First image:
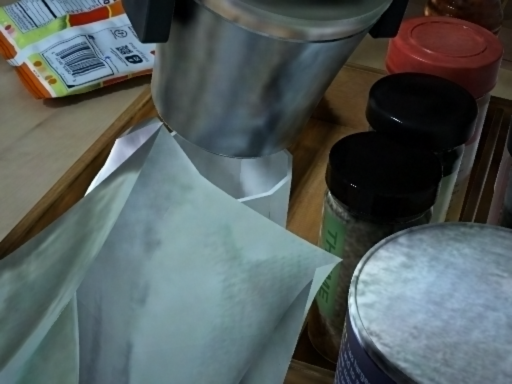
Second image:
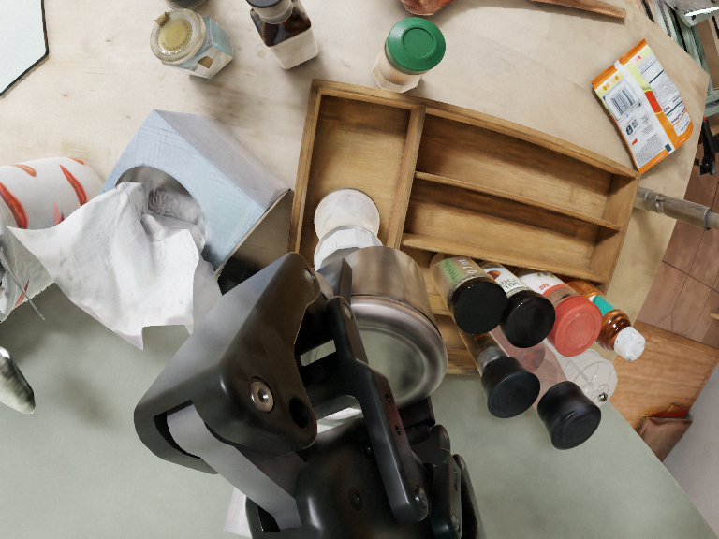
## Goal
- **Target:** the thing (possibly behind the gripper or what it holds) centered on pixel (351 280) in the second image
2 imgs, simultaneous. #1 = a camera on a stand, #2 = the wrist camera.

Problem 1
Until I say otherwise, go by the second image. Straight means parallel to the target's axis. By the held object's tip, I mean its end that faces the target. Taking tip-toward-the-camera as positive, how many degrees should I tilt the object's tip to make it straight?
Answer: -11.3 degrees
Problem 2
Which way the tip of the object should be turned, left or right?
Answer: It should be turned to the left.
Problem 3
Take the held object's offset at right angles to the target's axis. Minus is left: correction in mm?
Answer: -15.1 mm
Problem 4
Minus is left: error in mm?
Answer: 15.1 mm
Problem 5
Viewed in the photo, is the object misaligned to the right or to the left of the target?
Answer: Right
